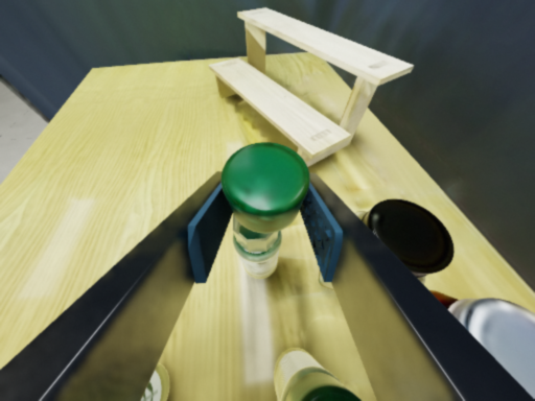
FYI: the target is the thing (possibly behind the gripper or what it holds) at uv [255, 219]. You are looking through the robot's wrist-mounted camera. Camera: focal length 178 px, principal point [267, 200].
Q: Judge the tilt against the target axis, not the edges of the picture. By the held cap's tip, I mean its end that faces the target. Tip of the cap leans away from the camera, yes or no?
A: Yes
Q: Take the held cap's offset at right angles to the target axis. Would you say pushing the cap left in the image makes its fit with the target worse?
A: No
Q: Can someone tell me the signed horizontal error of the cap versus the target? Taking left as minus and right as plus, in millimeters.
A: +6.3 mm
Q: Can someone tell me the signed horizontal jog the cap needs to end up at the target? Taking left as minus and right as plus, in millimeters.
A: -6.3 mm
